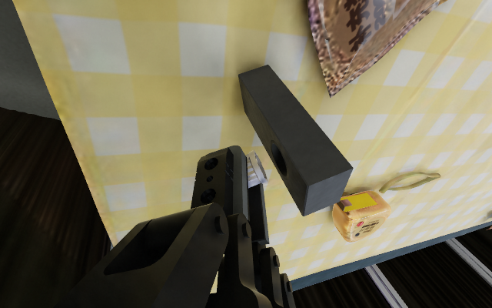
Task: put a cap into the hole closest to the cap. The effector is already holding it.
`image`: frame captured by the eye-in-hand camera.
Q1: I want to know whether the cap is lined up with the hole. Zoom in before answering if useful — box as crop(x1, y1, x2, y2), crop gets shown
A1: crop(240, 100, 340, 200)
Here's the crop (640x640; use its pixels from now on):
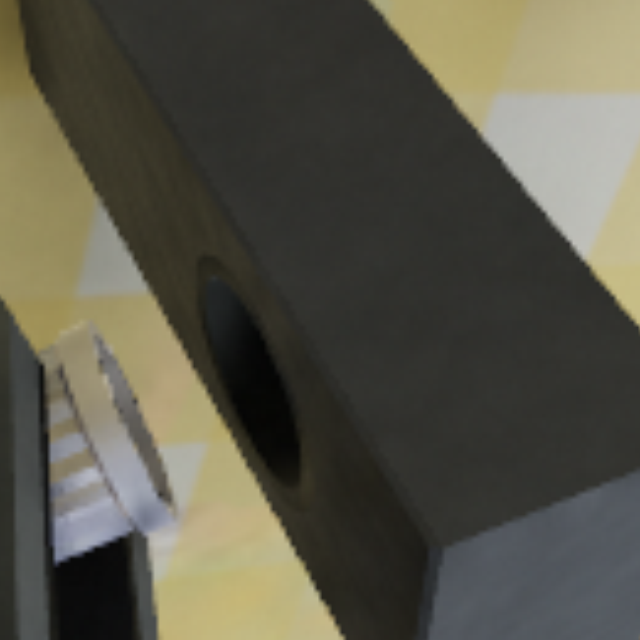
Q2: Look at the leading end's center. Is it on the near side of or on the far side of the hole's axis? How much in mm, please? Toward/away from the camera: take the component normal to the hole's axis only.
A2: 2 mm to the near side
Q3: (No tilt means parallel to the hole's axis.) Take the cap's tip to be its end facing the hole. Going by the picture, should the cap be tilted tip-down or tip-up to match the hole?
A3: tip-down
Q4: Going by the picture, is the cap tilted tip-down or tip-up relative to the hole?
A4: tip-up
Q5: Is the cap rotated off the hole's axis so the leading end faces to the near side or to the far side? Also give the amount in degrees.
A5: 15° to the near side
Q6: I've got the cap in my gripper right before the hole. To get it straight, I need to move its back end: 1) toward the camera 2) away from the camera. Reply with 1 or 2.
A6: 1
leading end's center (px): (134, 419)
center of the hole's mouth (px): (251, 383)
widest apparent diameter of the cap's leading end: 220 px
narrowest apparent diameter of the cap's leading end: 22 px
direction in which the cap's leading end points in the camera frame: [0.90, -0.41, -0.14]
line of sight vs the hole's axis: 76°
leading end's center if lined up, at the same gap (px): (133, 428)
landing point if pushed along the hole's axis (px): (253, 374)
